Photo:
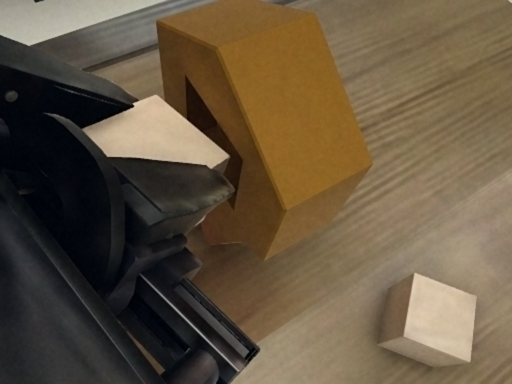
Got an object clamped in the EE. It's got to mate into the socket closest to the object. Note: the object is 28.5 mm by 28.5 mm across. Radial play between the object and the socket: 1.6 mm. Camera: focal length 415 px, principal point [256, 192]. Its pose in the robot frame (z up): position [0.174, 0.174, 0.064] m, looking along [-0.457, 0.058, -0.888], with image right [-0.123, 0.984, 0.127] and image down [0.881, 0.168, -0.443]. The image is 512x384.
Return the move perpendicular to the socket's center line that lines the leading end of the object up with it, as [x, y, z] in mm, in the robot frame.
[0.1, 0.1, 0.1]
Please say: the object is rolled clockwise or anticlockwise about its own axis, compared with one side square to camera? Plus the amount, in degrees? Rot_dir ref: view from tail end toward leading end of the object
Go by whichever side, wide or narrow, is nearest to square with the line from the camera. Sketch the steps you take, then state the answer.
Across its leading end, its midline runs from [148, 131] to [216, 190]
Square to the camera, that would run from [156, 117] to [206, 201]
So it's rolled about 29° anticlockwise
Answer: 29° anticlockwise
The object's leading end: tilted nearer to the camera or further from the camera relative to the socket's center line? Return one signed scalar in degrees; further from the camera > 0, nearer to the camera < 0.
25
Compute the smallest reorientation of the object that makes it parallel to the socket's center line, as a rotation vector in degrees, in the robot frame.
[16, 13, -16]
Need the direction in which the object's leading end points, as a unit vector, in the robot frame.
[-0.78, 0.53, -0.34]
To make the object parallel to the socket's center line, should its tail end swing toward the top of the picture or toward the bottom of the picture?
up
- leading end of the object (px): [181, 160]
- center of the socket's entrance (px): [211, 147]
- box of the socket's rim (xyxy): [185, 74, 243, 210]
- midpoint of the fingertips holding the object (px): [161, 172]
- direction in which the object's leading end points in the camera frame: [0.58, -0.45, 0.69]
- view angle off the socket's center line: 74°
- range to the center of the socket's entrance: 12.7 cm
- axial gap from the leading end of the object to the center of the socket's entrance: 9.8 mm
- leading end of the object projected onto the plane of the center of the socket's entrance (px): [211, 147]
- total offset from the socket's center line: 0.1 mm
